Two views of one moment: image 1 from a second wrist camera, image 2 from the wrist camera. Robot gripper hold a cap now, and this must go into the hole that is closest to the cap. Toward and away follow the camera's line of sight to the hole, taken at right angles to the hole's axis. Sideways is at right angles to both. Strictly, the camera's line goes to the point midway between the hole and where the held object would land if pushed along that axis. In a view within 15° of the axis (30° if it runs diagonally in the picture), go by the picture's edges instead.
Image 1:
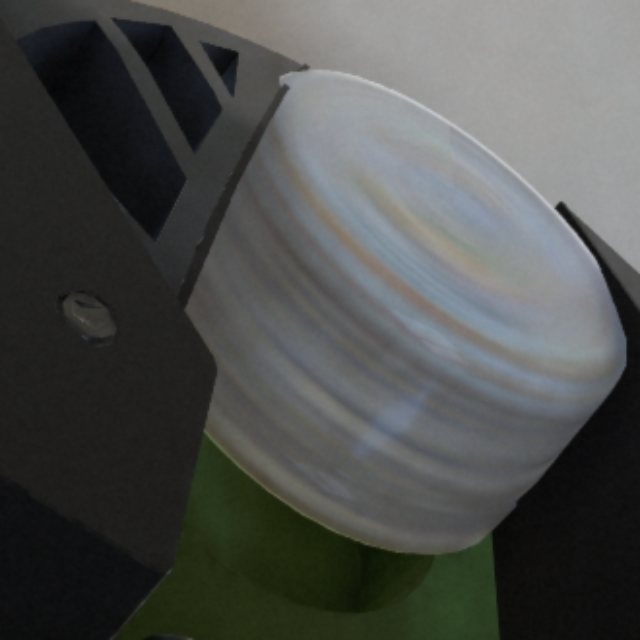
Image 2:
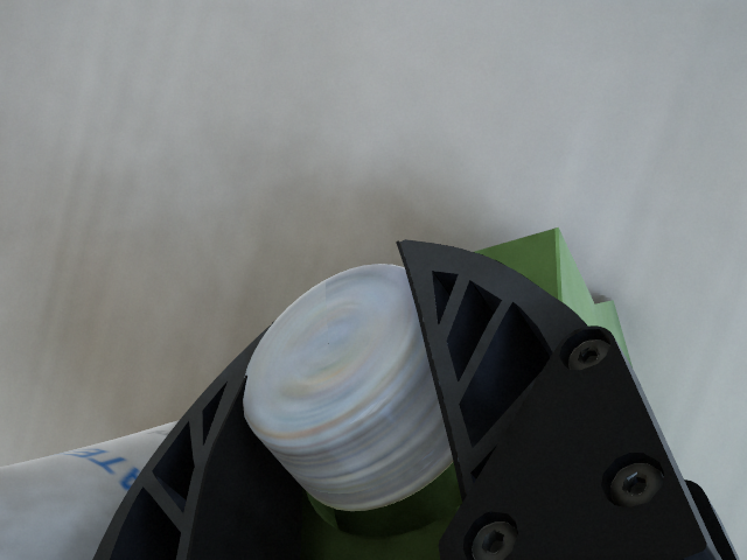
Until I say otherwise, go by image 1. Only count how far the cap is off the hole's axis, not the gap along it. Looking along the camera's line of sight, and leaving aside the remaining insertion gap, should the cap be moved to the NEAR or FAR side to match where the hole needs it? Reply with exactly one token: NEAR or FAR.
FAR
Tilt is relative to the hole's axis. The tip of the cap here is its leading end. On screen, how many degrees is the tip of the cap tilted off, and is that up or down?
5°, down
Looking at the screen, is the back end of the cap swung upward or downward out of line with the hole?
upward
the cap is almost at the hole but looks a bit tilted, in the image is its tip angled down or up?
its tip is angled down.
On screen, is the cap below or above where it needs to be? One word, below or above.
below
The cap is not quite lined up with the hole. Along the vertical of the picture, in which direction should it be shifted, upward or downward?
Upward
